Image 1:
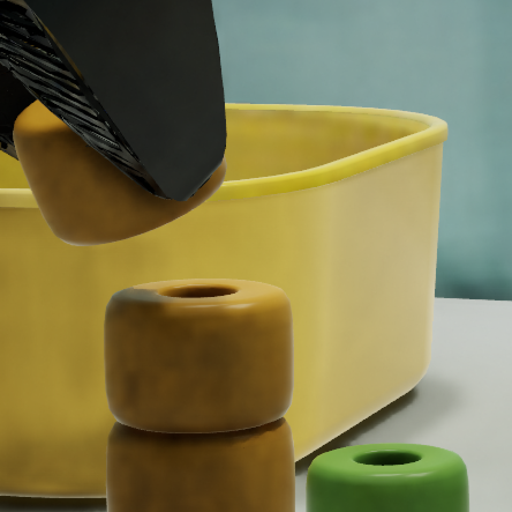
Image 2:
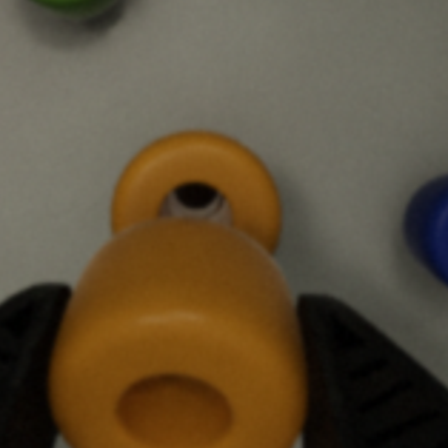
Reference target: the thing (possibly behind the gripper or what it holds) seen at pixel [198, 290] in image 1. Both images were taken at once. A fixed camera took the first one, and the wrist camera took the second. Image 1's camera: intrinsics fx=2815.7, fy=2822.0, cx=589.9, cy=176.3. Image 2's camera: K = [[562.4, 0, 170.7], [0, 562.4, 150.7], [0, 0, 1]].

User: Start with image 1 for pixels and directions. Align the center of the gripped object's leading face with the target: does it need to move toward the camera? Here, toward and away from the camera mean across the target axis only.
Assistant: No
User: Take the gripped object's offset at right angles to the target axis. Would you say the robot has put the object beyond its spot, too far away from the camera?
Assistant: No
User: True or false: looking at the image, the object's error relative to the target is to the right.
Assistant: False
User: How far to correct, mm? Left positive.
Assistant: -8 mm
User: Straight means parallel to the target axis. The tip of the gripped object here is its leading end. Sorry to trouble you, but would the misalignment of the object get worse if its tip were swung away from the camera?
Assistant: Yes
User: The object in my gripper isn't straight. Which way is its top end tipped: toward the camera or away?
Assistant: Toward the camera.
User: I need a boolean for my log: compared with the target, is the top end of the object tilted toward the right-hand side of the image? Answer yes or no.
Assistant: no
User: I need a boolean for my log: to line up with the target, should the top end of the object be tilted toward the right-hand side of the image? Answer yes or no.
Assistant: yes
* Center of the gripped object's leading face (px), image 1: (144, 208)
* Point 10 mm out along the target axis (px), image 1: (196, 223)
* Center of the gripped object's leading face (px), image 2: (184, 297)
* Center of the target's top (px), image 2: (195, 220)
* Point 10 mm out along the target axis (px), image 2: (194, 232)
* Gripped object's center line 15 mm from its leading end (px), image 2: (176, 387)
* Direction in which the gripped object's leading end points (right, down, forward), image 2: [0.07, -0.41, 0.91]
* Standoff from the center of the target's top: 13 mm
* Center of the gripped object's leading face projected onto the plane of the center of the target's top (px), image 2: (187, 272)
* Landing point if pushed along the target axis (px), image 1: (146, 295)
